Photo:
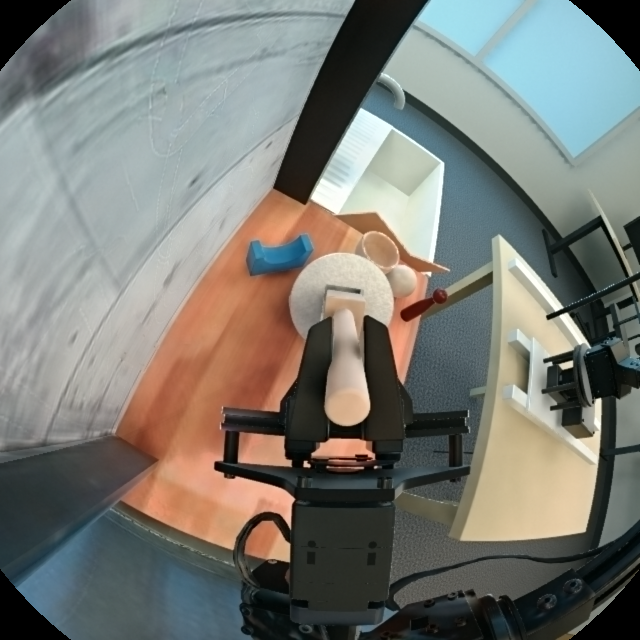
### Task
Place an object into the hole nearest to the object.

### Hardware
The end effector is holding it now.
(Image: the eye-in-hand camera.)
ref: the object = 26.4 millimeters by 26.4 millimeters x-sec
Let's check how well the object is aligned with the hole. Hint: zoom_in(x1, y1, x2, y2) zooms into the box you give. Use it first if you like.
zoom_in(290, 270, 400, 380)
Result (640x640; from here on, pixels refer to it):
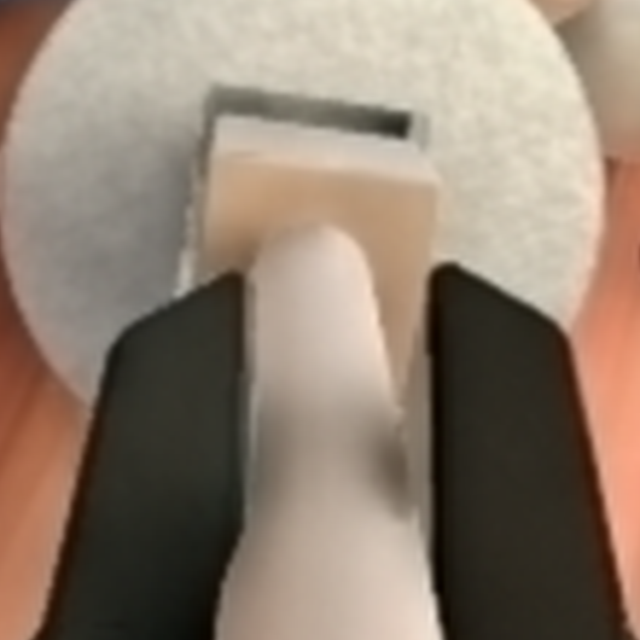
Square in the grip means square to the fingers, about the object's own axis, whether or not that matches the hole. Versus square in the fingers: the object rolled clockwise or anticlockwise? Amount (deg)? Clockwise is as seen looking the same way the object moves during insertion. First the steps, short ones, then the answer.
Across its leading end, its midline runs from [203, 211] to [401, 239]
Square in the fingers, that would run from [202, 224] to [402, 226]
So it's rolled about 8° clockwise
So: 8 degrees clockwise
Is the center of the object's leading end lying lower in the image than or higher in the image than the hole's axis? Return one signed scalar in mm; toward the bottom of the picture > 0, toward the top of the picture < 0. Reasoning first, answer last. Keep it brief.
Leading end at [302, 225], hole at [303, 209]
Gap along the axis ≈ 1.6 mm
Pushed straight in, it lands at [302, 222]
Its miss has a component of 13.3 px toward the bottom of the picture
Scale that way ≈ 7.4 px/mm
Offset = 13.3 / 7.4 = 1.8 mm
So: +1.8
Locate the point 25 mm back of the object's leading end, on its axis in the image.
[308, 265]
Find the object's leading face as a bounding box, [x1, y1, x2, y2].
[189, 112, 417, 335]
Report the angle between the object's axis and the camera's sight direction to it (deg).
11
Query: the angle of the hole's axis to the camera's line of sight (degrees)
11
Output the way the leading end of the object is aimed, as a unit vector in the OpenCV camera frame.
[0.05, -0.23, 0.97]
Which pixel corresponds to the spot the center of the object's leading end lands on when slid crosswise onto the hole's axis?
[303, 211]
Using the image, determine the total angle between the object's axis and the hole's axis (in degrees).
1
